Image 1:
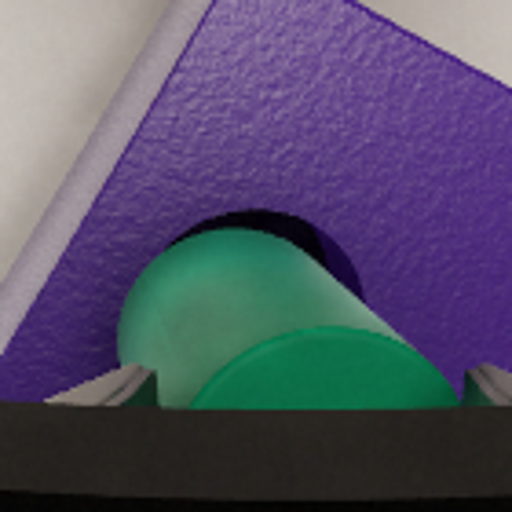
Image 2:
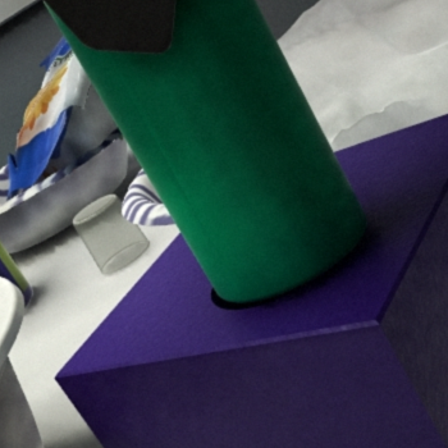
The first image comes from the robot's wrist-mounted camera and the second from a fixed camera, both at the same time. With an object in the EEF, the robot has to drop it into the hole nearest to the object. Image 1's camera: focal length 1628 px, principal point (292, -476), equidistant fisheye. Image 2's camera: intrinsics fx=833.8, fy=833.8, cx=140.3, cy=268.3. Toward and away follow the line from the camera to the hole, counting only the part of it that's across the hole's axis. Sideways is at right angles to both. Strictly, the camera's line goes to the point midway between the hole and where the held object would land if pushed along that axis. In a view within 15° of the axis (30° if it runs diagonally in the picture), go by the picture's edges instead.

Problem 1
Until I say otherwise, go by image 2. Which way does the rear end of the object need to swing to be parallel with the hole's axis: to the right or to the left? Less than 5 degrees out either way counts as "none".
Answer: none
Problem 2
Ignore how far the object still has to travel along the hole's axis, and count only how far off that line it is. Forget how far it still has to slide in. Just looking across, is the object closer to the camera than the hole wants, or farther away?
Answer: closer
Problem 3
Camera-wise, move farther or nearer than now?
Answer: Farther
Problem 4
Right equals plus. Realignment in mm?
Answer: -1.4 mm
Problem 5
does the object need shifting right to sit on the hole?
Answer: no
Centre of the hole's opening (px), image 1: (251, 320)
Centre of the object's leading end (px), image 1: (230, 336)
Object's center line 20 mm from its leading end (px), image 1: (256, 374)
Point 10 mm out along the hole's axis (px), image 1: (264, 337)
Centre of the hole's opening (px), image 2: (283, 259)
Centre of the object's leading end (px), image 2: (290, 255)
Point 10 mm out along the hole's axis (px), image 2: (257, 213)
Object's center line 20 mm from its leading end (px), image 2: (236, 158)
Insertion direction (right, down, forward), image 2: [0.51, 0.80, 0.30]
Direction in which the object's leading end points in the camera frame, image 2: [0.50, 0.81, 0.29]
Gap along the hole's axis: 1.2 mm
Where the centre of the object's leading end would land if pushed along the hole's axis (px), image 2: (293, 261)
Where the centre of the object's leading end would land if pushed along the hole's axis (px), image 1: (229, 334)
